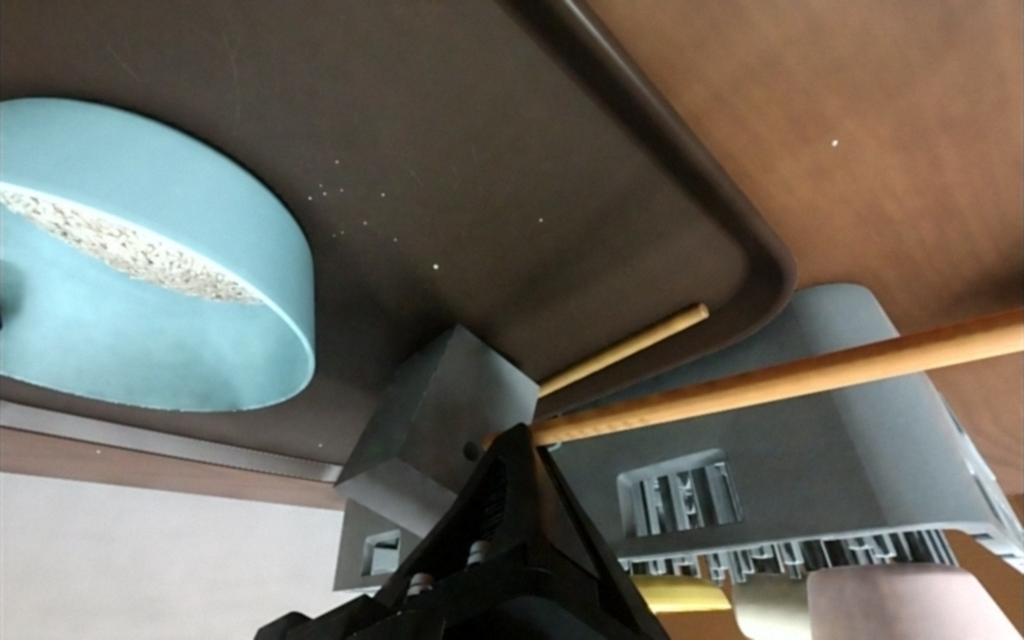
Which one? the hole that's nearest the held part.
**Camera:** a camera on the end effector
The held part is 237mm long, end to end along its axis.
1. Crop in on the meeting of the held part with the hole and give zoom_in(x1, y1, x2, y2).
zoom_in(420, 410, 520, 510)
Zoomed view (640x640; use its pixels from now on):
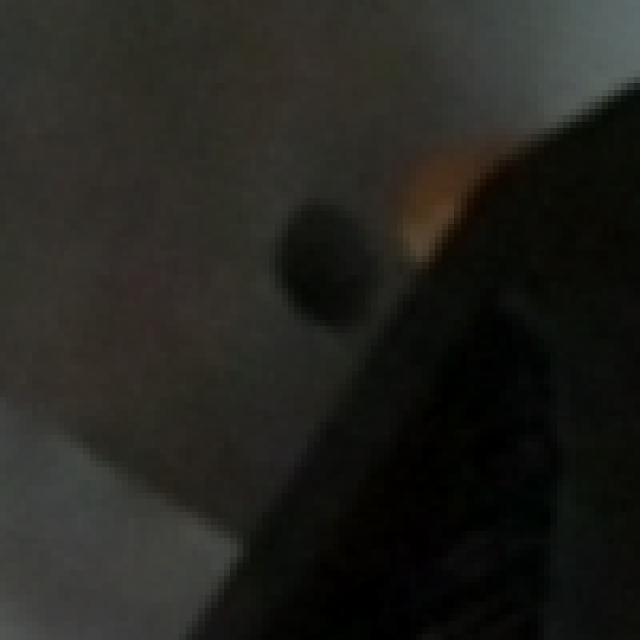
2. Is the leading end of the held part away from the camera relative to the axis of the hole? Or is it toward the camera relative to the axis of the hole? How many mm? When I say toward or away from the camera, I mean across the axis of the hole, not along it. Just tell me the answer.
0.3 mm toward
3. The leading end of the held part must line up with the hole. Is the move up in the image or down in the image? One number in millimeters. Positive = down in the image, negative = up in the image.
-0.2
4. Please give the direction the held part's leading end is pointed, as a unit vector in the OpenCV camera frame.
[-0.66, 0.32, 0.68]
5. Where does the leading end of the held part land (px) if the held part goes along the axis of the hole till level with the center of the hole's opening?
[326, 268]
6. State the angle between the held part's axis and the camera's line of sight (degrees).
40
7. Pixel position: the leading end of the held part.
[437, 222]
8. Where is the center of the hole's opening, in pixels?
[328, 264]
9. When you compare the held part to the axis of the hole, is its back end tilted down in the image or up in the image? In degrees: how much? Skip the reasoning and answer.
6° down
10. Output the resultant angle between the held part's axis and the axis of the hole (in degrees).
7
